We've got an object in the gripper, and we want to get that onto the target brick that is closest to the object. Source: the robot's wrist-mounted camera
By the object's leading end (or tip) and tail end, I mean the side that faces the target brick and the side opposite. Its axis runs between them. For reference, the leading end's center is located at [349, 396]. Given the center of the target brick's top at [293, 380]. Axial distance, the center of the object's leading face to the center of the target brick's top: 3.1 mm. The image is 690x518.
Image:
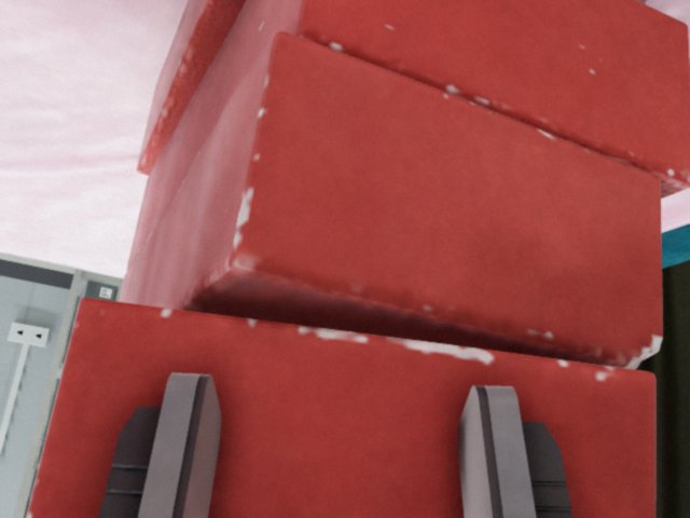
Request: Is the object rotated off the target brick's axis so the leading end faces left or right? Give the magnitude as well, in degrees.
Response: 0°
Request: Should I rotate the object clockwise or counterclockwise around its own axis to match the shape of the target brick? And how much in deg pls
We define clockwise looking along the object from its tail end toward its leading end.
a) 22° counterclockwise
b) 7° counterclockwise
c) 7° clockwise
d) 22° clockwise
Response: d
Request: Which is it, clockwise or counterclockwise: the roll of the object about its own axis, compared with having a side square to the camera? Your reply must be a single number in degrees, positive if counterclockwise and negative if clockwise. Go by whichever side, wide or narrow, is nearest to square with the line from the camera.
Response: -1
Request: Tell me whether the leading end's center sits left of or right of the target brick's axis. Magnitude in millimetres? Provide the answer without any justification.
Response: Right, 21 mm
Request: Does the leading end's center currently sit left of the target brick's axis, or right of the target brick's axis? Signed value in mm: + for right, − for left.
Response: 21
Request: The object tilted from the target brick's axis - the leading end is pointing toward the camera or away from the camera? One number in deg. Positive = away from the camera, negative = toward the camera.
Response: -1
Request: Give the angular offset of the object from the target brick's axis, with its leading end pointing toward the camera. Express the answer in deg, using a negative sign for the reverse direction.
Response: 1
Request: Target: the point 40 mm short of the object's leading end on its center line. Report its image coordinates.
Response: [335, 513]
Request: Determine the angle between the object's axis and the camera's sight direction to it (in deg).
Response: 84°
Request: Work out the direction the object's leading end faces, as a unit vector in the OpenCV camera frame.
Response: [0.13, -0.95, 0.29]
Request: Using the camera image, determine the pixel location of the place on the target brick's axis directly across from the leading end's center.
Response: [291, 388]
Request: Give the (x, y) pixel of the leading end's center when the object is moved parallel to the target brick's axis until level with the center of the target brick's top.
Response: [350, 387]
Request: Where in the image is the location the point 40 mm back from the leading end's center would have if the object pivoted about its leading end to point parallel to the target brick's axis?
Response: [335, 513]
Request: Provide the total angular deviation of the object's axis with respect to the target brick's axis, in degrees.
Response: 1°
